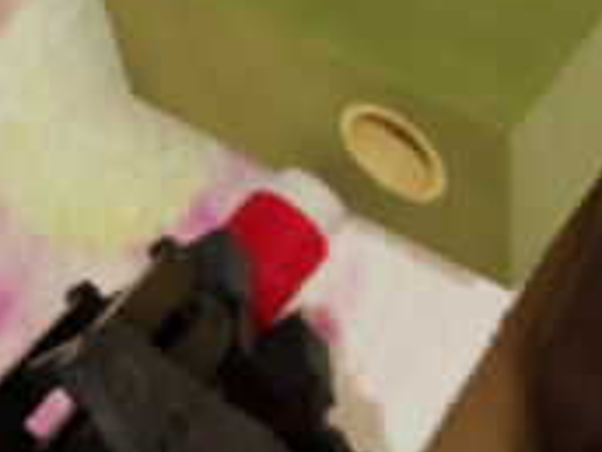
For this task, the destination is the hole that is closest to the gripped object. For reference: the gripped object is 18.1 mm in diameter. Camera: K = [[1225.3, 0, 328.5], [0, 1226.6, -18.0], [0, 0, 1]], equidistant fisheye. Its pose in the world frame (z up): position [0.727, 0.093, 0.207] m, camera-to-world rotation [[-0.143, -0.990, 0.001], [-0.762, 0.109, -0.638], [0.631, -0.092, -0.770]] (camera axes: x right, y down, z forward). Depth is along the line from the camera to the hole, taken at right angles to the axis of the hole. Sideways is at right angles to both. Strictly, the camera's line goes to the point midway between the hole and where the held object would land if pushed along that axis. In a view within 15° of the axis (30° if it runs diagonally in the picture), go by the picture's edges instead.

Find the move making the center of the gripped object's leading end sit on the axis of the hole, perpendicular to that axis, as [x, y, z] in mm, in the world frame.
[1.2, 0.6, 12.9]

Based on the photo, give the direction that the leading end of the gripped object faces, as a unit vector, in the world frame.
[0.55, -0.83, 0.08]

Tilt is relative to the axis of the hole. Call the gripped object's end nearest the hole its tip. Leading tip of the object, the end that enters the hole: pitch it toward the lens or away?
Away

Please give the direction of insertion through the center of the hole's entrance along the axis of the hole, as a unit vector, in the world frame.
[0.48, -0.88, 0.00]

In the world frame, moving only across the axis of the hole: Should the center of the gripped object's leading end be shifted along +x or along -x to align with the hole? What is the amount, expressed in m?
0.0012 m +x

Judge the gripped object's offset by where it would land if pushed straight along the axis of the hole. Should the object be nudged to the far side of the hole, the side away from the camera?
No

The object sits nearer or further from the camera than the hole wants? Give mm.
Further, 11.8 mm.
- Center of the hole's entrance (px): [392, 153]
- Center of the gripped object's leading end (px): [315, 194]
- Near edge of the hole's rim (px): [411, 133]
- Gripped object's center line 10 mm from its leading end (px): [281, 234]
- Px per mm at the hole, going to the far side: 2.8
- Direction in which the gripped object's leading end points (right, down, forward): [0.61, -0.64, 0.47]
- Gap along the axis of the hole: 0.0105 m
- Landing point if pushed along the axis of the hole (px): [349, 158]
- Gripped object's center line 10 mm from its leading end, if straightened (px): [281, 231]
